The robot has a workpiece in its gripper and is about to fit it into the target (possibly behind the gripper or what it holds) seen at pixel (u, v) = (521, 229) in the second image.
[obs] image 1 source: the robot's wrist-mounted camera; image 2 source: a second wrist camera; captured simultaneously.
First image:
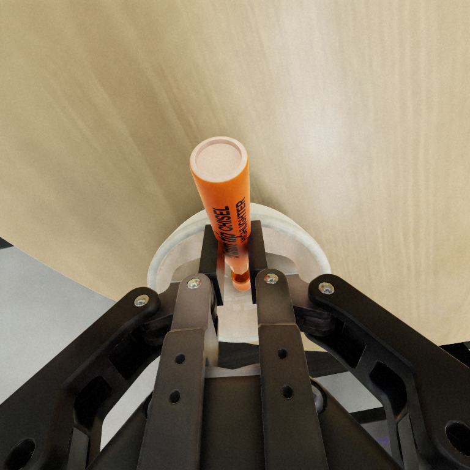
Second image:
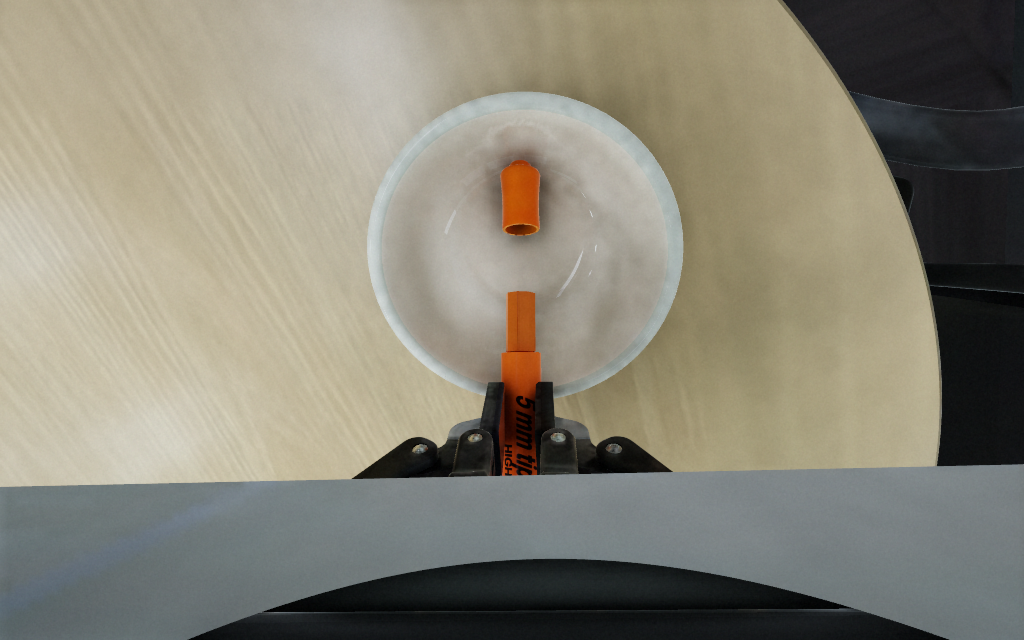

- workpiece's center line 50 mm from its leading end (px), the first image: (234, 240)
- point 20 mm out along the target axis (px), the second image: (521, 271)

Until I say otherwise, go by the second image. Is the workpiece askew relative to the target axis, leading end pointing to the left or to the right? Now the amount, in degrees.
0°

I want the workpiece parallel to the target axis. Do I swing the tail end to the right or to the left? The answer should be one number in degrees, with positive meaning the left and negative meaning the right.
0
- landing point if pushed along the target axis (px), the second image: (519, 228)
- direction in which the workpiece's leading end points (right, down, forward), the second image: [0.00, -0.99, 0.13]

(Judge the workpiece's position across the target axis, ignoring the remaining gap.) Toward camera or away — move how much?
1.8 mm away from the camera.

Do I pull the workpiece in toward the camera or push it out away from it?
Push it out away from the camera, 1.8 mm.
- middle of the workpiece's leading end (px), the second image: (520, 293)
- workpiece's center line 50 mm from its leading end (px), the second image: (521, 405)
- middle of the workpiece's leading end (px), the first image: (239, 265)
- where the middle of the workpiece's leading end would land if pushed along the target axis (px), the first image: (241, 275)
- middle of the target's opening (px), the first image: (240, 273)
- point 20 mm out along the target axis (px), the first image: (239, 267)
